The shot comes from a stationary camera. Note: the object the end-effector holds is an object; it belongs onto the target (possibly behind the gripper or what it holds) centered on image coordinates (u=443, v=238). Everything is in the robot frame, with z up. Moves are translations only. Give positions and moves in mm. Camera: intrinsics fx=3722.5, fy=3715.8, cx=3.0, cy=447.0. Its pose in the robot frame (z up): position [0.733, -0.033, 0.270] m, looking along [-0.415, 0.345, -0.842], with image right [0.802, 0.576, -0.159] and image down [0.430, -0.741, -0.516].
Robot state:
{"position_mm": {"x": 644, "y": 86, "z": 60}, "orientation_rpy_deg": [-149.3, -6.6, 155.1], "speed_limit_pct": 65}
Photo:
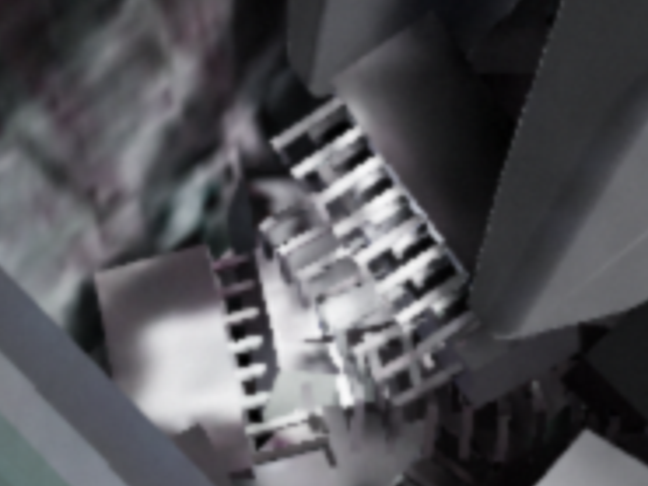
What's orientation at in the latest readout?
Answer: [-149.3, -6.6, 155.1]
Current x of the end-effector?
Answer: 644
